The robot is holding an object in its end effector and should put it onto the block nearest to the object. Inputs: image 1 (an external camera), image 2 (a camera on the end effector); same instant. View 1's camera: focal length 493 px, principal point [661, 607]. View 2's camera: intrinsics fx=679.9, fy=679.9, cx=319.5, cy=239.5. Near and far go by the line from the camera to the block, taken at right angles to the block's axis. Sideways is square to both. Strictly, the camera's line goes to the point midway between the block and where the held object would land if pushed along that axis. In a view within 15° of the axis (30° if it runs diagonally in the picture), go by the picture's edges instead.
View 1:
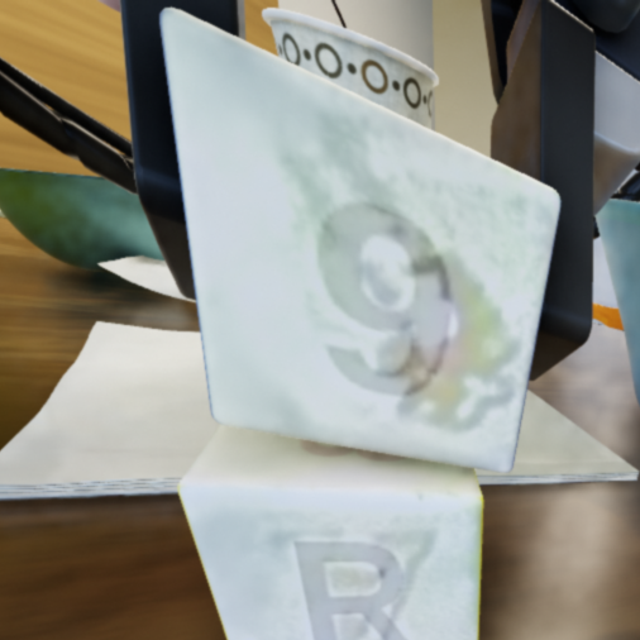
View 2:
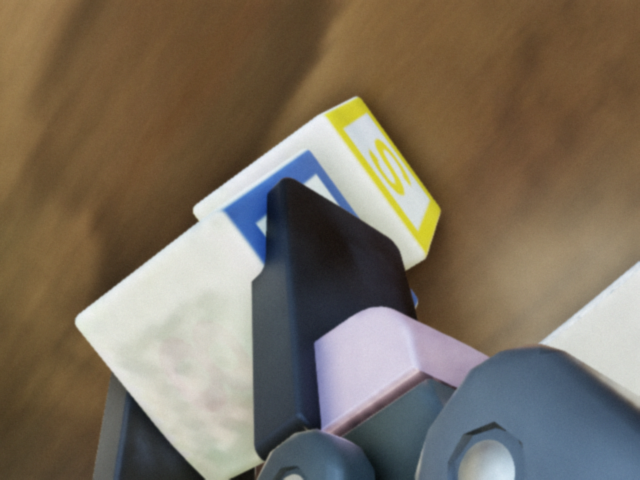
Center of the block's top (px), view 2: [304, 233]
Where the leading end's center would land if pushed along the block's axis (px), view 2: [300, 264]
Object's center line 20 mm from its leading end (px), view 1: [391, 244]
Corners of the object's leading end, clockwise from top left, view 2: [181, 240], [309, 144], [423, 301], [285, 376]

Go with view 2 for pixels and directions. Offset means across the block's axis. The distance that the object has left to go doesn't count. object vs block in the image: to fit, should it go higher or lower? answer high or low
high
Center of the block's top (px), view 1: [351, 442]
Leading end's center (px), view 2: [296, 269]
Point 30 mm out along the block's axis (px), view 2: [243, 298]
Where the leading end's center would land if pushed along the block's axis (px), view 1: [386, 434]

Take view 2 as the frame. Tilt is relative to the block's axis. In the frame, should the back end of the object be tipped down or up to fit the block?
up

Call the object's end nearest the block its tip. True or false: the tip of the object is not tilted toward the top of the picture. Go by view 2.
False

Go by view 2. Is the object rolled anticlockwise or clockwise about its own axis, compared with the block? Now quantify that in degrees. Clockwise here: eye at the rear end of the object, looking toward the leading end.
1° clockwise

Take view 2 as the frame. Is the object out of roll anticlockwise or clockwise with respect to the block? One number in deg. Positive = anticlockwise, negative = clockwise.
-1
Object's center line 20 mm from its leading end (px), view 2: [246, 326]
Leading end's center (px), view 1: [384, 415]
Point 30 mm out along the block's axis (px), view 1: [309, 136]
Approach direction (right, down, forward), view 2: [0.23, -0.28, 0.93]

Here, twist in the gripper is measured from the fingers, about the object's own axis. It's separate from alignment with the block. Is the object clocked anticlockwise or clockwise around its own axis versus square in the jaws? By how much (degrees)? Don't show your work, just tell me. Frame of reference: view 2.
8° clockwise
